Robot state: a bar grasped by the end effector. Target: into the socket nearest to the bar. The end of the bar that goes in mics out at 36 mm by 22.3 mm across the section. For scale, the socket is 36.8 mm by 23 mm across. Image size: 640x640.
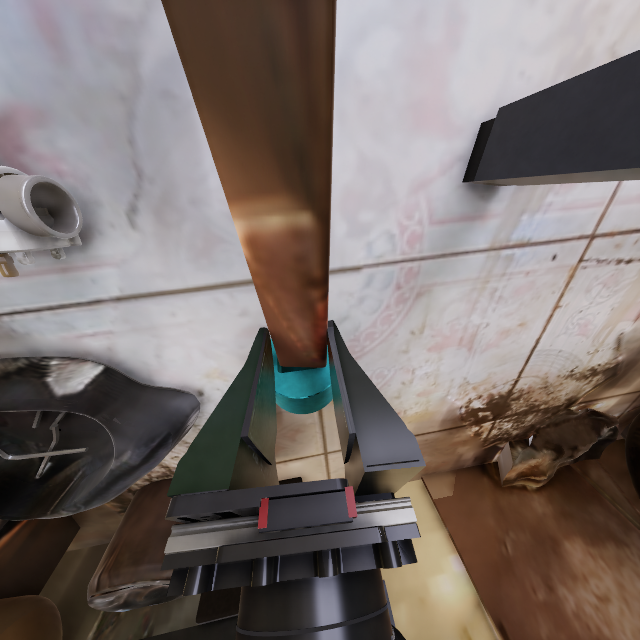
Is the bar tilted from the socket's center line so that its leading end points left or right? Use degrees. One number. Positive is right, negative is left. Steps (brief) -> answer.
Leading end at (303, 354)
50 mm back along its center line: (298, 311)
If it were straight, that would be at (297, 310)
The difference has a component of 0.2 px right
At about 1.68 px/mm, that's 0.2 / 1.68 = 0.1 mm
Its tail end leans asin(0.1 / 50) = 0° that way
So: 0
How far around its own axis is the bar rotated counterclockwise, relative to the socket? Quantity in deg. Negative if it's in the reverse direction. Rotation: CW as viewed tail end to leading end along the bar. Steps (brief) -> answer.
Across its leading end, its midline runs from (280, 353) to (327, 354)
Matched to the socket, that would run from (280, 357) to (326, 351)
So it's rolled about 10° clockwise
So: -10
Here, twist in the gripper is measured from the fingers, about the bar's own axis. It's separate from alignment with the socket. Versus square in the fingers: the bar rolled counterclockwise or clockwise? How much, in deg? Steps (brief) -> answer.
Across its leading end, its midline runs from (280, 353) to (327, 354)
Square in the fingers, that would run from (280, 356) to (326, 352)
So it's rolled about 7° clockwise
So: clockwise, 7°
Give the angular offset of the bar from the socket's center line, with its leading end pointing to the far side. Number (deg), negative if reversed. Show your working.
If it were straight, the bar would be seen about 32° from end-on
It's seen about 30° from end-on
Its tail end leans 32 - 30 = 2° to the near side, so its leading end points to the far side
So: 2
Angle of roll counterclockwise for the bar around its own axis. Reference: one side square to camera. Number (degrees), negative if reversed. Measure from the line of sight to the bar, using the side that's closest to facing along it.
-12
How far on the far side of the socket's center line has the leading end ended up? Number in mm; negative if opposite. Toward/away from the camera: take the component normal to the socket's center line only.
0.2
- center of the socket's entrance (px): (300, 357)
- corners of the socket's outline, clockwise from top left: (277, 347), (321, 342), (326, 367), (277, 373)
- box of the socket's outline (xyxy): [277, 342, 326, 373]
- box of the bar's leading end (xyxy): [278, 341, 327, 367]
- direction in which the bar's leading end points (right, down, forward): [0.01, 0.63, 0.78]
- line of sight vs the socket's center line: 31°
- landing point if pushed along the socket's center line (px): (304, 356)
